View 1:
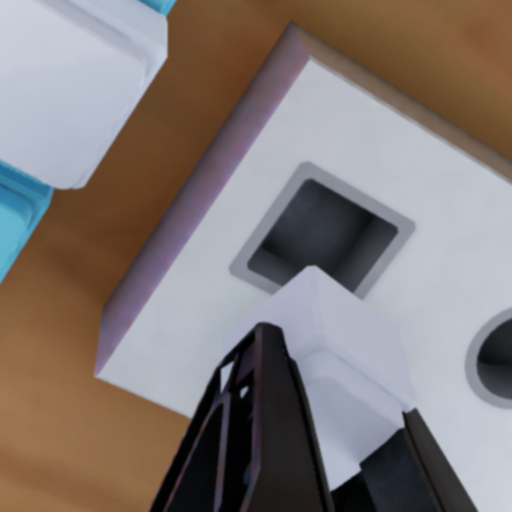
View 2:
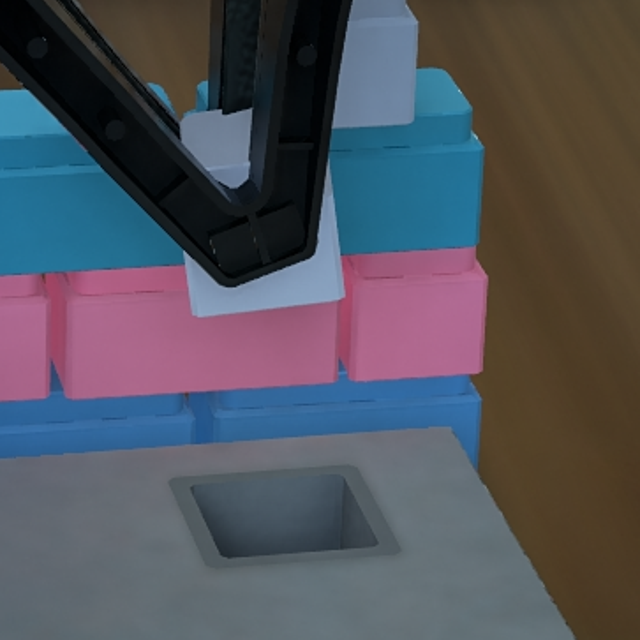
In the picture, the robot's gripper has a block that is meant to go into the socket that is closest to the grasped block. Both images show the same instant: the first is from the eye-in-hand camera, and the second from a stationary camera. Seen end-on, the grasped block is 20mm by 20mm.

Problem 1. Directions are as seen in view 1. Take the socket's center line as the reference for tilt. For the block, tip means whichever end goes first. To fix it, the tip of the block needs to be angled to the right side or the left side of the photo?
It needs to be angled to the left side.
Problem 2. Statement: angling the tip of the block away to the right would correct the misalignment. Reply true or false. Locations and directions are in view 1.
false
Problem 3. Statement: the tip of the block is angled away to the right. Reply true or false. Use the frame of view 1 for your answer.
true
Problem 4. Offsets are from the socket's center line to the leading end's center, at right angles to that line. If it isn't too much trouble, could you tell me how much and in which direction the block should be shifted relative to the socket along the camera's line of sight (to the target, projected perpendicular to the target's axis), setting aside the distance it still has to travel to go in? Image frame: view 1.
4 mm away from the camera
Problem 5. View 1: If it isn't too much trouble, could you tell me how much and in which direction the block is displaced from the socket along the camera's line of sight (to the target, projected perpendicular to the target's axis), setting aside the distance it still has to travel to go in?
4 mm toward the camera
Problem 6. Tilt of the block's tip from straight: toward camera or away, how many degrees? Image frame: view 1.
Toward, 7°
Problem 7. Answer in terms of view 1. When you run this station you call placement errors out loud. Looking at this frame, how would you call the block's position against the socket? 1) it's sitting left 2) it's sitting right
1
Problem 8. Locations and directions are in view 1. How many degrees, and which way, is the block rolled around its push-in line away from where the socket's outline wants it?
10° clockwise.
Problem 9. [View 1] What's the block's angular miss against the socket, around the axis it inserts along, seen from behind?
10 degrees clockwise
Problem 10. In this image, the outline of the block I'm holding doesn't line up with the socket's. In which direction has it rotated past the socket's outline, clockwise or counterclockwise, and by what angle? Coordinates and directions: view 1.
Clockwise, 10°.
